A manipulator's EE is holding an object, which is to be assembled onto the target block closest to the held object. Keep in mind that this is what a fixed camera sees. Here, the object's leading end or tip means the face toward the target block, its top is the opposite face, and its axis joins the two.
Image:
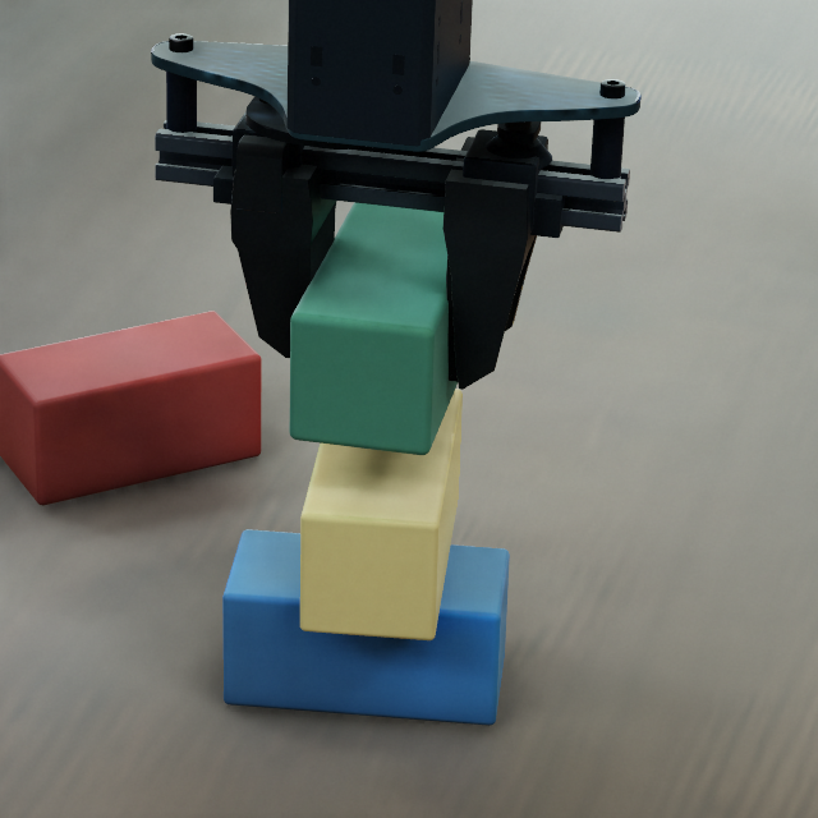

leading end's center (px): (387, 385)
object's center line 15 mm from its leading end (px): (389, 323)
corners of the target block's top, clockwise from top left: (334, 377), (464, 386), (439, 526), (298, 515)
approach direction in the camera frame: [-0.02, 0.88, 0.48]
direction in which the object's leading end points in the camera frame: [-0.03, 0.88, 0.47]
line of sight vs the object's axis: 63 degrees
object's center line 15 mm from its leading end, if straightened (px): (389, 323)
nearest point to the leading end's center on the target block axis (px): (386, 397)
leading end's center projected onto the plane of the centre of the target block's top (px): (386, 436)
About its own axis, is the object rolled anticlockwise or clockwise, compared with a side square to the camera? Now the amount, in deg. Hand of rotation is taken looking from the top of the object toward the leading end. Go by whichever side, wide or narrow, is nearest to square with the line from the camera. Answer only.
11 degrees clockwise
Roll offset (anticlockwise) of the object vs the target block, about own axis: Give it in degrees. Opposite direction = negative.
-6
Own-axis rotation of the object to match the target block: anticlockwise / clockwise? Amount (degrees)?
6 degrees anticlockwise
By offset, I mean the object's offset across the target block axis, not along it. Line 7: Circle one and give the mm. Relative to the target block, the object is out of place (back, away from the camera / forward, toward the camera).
Back, away from the camera, 6 mm
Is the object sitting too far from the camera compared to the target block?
Yes
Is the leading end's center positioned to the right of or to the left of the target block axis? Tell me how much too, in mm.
0 mm
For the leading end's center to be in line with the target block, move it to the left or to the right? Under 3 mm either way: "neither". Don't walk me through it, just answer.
neither
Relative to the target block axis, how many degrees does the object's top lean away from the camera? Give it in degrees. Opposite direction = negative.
+1
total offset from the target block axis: 6 mm
